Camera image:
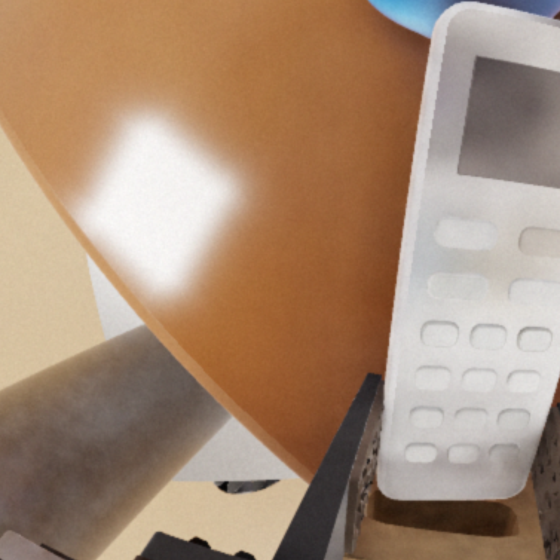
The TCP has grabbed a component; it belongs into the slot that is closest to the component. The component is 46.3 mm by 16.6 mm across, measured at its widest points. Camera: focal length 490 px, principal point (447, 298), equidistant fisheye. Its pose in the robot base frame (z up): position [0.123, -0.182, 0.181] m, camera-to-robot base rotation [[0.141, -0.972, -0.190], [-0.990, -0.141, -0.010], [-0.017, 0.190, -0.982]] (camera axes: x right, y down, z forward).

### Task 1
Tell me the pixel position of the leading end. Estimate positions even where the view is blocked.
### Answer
(448, 487)
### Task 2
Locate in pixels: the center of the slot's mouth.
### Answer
(442, 513)
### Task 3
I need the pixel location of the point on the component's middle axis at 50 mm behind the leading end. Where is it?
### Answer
(476, 353)
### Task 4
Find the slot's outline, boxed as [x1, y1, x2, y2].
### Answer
[363, 489, 519, 537]
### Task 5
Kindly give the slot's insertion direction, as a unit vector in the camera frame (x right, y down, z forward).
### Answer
[-0.14, 0.97, 0.19]
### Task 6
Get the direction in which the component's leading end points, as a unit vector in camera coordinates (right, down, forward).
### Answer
[-0.15, 0.91, 0.39]
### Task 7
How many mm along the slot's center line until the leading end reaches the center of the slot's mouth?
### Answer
10.4 mm
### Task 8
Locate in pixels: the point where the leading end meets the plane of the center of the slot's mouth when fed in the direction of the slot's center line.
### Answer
(443, 512)
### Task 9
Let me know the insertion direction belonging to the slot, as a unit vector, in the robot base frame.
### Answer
[-1.00, 0.00, 0.00]
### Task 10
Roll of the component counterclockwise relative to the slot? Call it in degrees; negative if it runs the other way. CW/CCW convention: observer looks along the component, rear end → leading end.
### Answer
+11
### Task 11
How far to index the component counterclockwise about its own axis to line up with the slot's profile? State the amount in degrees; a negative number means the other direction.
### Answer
-11
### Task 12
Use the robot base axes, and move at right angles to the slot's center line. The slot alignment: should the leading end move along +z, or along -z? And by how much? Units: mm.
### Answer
+z, 0.1 mm
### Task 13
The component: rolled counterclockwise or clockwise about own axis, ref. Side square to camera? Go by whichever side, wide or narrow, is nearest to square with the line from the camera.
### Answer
counterclockwise
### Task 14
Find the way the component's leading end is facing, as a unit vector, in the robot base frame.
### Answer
[-0.98, 0.01, -0.21]
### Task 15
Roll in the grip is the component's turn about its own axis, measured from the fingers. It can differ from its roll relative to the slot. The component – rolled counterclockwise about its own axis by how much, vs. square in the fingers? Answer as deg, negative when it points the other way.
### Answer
+11
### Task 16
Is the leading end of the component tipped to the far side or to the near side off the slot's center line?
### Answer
far side
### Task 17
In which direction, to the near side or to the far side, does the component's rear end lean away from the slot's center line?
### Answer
near side
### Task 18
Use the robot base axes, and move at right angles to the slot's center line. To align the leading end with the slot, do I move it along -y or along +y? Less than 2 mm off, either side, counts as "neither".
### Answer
neither
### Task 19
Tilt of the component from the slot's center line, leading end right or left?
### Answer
left
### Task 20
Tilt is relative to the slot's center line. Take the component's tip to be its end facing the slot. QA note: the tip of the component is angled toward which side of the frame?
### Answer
Left
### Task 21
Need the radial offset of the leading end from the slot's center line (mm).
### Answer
0.4 mm
